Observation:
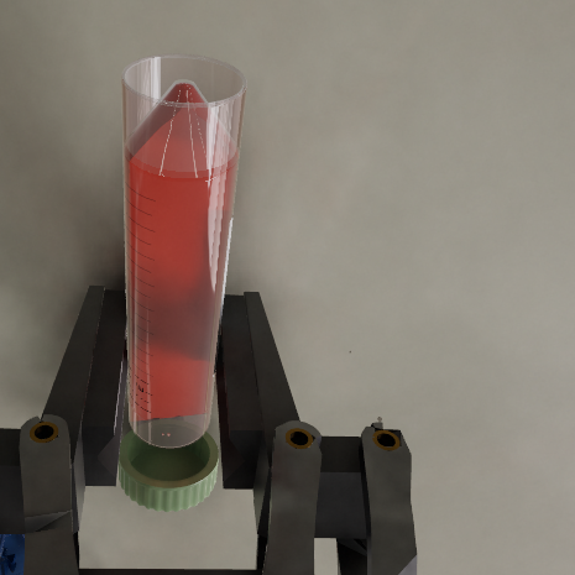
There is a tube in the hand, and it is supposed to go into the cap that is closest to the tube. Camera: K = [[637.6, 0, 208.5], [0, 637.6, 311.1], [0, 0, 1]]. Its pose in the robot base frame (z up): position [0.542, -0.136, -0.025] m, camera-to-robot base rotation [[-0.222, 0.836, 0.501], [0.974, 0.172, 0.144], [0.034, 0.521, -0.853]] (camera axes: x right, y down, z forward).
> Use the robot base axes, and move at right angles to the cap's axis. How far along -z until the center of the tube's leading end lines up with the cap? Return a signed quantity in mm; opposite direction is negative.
-4

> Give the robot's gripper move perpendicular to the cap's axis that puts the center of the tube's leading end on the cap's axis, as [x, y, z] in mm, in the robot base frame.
[-0.1, 0.2, 4.0]

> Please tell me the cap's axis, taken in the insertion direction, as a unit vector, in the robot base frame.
[0.99, 0.15, 0.02]

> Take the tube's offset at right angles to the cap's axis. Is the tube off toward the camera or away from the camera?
away from the camera

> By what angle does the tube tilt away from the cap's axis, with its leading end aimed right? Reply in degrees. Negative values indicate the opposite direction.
0.0

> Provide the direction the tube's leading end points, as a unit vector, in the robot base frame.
[0.97, 0.16, -0.20]

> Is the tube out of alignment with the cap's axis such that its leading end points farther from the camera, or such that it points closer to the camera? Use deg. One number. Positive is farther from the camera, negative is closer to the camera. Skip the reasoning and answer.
12.5
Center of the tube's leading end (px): [169, 415]
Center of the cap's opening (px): [168, 451]
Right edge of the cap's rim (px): [210, 452]
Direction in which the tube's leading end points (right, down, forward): [-0.07, 0.73, 0.67]
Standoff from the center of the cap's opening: 12 mm
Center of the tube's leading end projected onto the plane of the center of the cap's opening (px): [168, 443]
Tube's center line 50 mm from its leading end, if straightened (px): [176, 284]
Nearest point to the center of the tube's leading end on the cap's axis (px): [170, 423]
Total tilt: 12.5 degrees
